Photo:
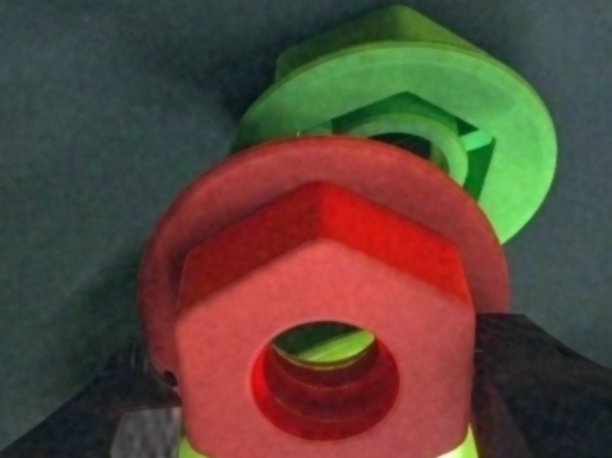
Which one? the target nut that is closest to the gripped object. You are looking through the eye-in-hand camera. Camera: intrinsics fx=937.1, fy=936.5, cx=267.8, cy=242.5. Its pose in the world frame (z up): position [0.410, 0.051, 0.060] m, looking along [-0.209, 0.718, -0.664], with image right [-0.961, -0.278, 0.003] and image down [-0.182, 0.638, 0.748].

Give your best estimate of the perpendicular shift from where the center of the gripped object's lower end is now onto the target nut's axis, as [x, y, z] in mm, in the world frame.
[-7.3, -2.8, 0.0]

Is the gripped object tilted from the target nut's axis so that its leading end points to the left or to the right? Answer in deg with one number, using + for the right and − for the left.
-1

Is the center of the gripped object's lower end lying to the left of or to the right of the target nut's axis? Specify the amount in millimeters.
8 mm left

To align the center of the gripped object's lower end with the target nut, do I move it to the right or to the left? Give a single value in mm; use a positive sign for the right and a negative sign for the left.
8

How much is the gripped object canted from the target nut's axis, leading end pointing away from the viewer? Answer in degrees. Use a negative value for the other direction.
20

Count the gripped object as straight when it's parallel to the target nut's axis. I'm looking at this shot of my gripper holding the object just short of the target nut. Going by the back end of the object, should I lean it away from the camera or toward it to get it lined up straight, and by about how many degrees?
Away from the camera, 20°

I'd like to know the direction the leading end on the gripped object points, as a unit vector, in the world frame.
[-0.12, 0.32, -0.94]

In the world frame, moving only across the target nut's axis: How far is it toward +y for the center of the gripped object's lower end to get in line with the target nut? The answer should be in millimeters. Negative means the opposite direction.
-3

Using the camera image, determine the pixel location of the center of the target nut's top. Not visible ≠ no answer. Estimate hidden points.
[390, 184]

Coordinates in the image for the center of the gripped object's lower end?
[321, 300]

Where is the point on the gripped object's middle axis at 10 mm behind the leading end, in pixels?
[324, 362]

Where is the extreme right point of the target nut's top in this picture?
[559, 168]

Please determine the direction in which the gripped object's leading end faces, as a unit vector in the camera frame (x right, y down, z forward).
[0.03, -0.48, 0.88]

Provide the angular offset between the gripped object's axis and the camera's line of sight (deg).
32

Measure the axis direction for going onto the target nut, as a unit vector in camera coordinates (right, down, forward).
[0.00, -0.75, 0.66]

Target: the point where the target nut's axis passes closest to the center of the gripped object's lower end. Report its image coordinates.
[404, 295]

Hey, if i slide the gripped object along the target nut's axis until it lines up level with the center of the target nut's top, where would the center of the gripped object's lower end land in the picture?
[315, 189]

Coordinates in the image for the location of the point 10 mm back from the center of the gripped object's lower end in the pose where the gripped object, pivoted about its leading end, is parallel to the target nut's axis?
[326, 389]
